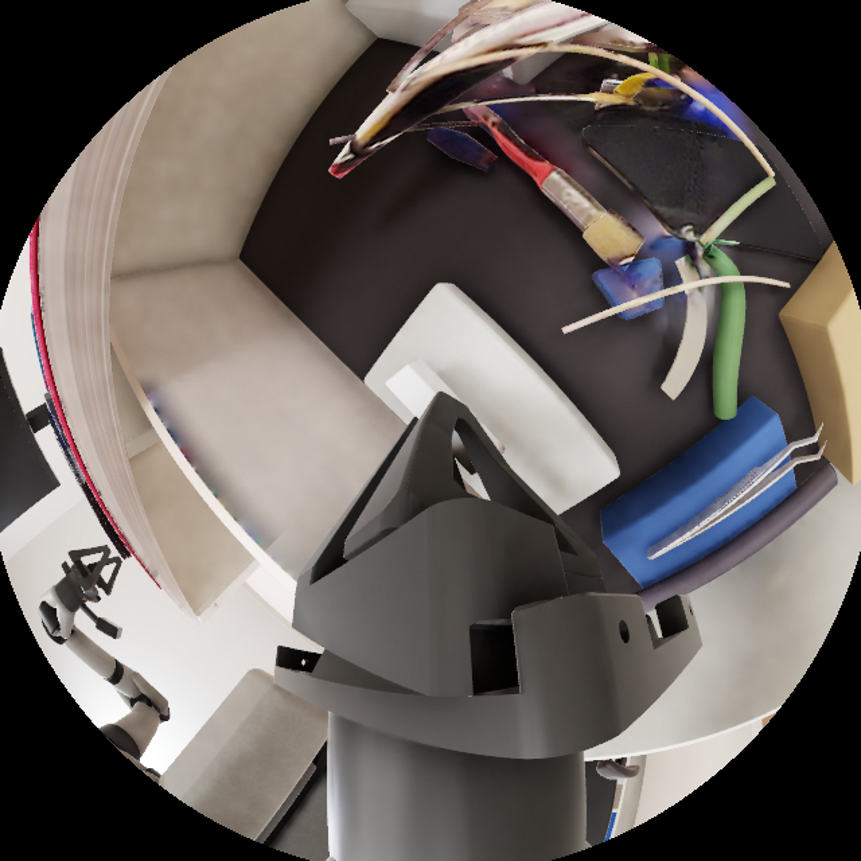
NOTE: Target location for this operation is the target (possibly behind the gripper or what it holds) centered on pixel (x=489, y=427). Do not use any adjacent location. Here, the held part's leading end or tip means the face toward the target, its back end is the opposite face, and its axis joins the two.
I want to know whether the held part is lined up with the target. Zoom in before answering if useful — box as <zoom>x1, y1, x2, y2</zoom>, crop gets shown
<zoom>130, 110, 650, 630</zoom>
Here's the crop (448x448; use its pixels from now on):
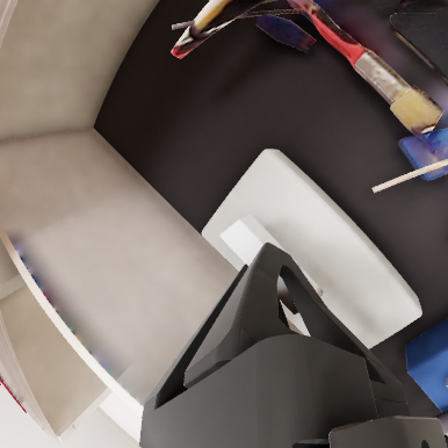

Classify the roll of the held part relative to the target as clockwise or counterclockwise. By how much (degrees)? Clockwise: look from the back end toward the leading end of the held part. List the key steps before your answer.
Across its leading end, its midline runs from (240, 220) to (314, 299)
Matched to the target, that would run from (239, 220) to (314, 299)
So it's rolled about 0°
So: 0°

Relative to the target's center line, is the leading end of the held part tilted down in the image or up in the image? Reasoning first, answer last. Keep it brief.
Leading end at (277, 259)
10 mm back along its center line: (269, 266)
If it were straight, that would be at (270, 267)
The difference has a component of 1.1 px up in the image
At about 1.96 px/mm, that's 1.1 / 1.96 = 0.6 mm
Its back end leans asin(0.6 / 10) = 3° that way, so its leading end points down in the image
So: Down

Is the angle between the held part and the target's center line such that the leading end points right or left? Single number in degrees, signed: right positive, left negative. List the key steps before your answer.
Leading end at (277, 259)
10 mm back along its center line: (269, 266)
If it were straight, that would be at (270, 267)
The difference has a component of 1.1 px left
At about 2.07 px/mm, that's 1.1 / 2.07 = 0.5 mm
Its back end leans asin(0.5 / 10) = 3° that way, so its leading end points right
So: 3

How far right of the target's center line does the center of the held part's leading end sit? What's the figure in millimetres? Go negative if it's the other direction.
-13.8

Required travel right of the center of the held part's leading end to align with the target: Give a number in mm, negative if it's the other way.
13.8

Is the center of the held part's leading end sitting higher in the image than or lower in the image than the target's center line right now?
Higher

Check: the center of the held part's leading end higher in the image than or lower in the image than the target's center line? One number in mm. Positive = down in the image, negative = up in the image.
-13.8

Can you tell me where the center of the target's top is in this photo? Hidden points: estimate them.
(309, 273)

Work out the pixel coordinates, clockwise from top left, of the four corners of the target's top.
(265, 147), (423, 316), (337, 367), (199, 234)

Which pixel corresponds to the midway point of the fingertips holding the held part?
(266, 260)

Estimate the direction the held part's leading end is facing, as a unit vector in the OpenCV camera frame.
[0.41, -0.36, 0.84]

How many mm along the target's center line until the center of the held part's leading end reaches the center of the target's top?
19.0 mm

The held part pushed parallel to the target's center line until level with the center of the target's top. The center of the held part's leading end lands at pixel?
(287, 247)

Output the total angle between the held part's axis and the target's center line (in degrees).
5
